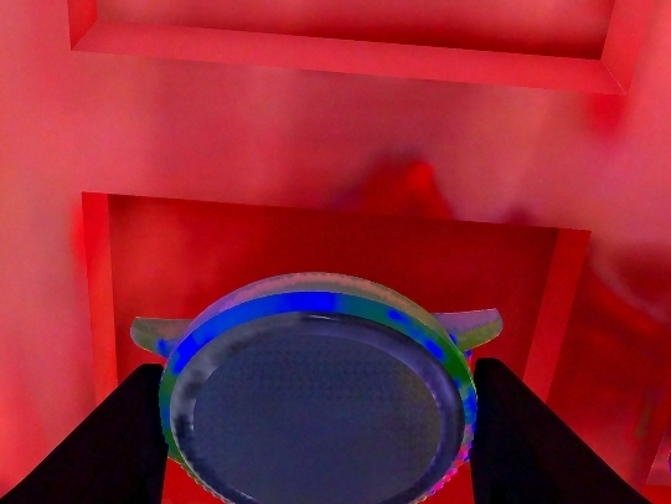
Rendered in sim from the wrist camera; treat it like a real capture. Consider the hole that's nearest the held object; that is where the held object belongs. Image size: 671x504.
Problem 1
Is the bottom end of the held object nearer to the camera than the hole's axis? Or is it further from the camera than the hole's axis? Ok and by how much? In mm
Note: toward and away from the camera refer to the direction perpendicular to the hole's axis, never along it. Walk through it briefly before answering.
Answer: Leading end at (318, 369), hole at (320, 377)
Gap along the axis ≈ 1.9 mm
Pushed straight in, it lands at (319, 360)
Its miss has a component of 16.9 px nearer to the camera
Scale that way ≈ 5.19 px/mm
Offset = 16.9 / 5.19 = 3.3 mm
Answer: nearer, 3.3 mm
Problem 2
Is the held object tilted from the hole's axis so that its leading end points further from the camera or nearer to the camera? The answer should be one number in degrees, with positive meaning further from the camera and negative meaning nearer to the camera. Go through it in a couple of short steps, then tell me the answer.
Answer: If it were straight, the held object would be seen about 43° from end-on
It's seen about 44° from end-on
Its rear end leans 44 - 43 = 1° further from the camera, so its leading end points nearer to the camera
Answer: -1
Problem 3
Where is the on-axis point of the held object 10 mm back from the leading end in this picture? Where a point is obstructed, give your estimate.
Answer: (316, 423)
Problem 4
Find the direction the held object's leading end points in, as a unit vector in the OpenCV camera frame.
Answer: [0.04, -0.47, 0.88]
